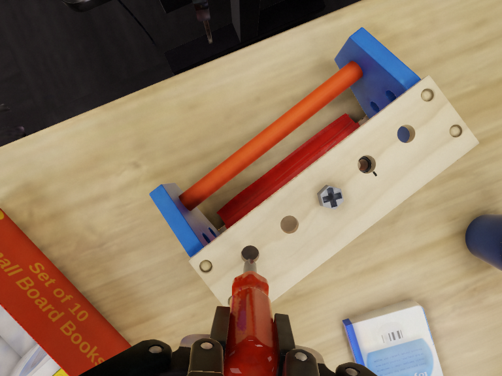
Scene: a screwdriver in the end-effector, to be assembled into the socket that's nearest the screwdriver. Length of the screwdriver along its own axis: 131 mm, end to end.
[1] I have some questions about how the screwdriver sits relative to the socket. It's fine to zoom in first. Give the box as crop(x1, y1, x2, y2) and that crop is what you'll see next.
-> crop(200, 210, 300, 310)
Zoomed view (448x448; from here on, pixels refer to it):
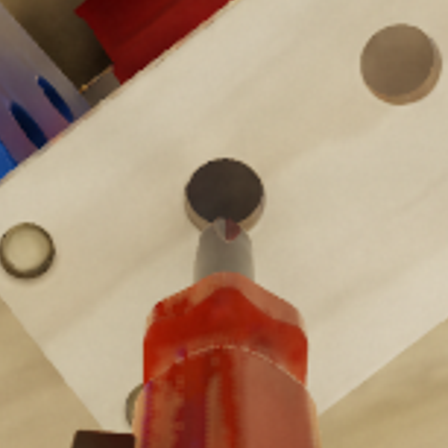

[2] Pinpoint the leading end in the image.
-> [223, 228]

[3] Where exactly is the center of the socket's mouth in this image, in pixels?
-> [224, 198]

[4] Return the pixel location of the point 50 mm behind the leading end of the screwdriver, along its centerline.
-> [224, 345]

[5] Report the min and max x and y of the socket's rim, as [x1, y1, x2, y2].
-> [184, 158, 264, 238]

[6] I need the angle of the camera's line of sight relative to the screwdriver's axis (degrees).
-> 20°

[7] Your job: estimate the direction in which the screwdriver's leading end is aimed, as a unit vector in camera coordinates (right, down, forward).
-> [-0.01, -0.13, 0.99]

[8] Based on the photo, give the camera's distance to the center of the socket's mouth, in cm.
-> 27.7 cm

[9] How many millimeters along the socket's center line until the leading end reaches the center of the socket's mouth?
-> Can't tell exactly from nearly end-on: probably 0 to 28 mm. A side view would settle it.

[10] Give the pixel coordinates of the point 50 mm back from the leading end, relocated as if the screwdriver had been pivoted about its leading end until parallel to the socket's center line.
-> [225, 316]

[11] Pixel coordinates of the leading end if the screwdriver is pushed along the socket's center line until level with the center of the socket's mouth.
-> [223, 224]

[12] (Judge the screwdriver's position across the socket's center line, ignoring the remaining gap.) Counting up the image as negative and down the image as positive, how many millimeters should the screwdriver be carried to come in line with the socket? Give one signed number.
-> -4.8 mm

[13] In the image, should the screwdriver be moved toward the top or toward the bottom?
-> Top

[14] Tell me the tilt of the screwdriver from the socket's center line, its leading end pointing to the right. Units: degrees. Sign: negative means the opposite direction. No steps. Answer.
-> 0

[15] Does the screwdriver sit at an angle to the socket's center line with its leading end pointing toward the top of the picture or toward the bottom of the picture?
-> up

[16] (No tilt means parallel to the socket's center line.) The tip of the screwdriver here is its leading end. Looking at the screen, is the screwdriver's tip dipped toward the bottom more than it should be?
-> No
